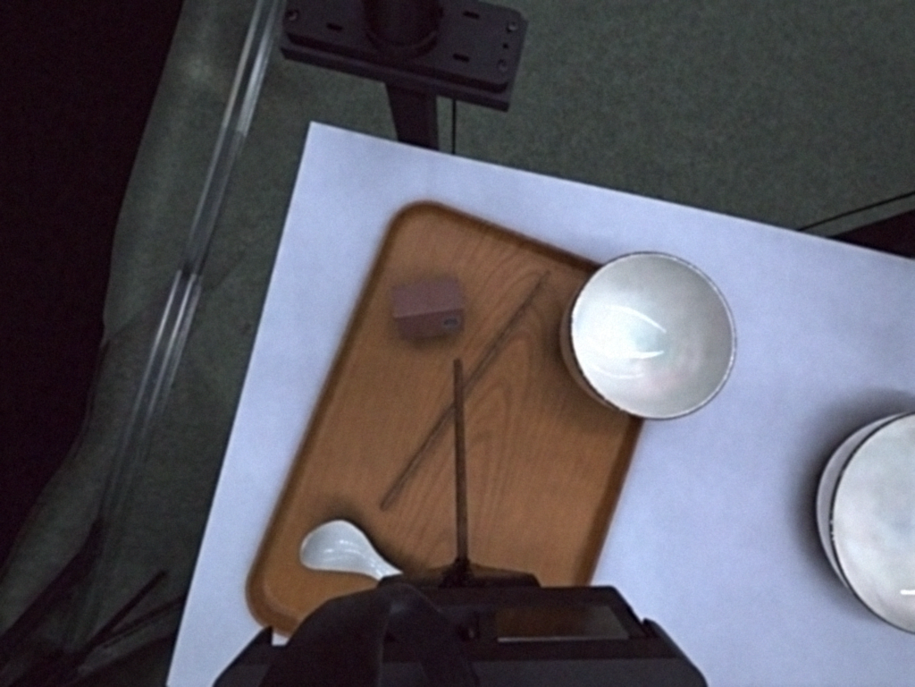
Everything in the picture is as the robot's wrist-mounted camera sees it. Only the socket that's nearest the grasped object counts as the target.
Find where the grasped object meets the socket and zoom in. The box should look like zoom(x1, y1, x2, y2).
zoom(400, 290, 530, 420)
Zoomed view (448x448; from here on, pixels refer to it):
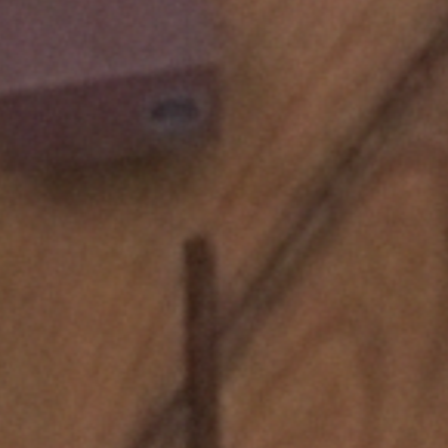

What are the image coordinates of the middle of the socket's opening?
(174, 112)

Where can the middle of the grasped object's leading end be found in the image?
(198, 242)

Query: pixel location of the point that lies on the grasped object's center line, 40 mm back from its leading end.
(203, 440)

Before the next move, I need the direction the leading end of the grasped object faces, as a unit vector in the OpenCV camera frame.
[-0.02, -0.85, 0.53]

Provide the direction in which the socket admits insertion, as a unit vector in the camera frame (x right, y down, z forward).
[-0.16, -0.86, 0.49]

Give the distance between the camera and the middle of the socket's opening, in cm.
23.9 cm

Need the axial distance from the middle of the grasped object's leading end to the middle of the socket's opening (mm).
35.1 mm

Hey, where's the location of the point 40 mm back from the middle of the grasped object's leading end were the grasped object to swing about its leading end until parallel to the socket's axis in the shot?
(234, 440)

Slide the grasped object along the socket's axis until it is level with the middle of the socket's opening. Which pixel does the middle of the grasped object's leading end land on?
(172, 96)

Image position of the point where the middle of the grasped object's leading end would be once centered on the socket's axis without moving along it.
(199, 255)

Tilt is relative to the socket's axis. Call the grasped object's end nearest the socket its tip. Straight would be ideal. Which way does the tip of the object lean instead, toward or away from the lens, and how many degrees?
Away from the lens, 3°

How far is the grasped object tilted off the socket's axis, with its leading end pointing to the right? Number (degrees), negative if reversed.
+8

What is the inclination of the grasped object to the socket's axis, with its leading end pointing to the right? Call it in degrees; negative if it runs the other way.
+8

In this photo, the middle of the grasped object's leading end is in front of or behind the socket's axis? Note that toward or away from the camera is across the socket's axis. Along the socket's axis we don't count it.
in front

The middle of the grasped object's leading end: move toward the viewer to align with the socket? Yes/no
no

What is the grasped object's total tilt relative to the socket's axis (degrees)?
8 degrees
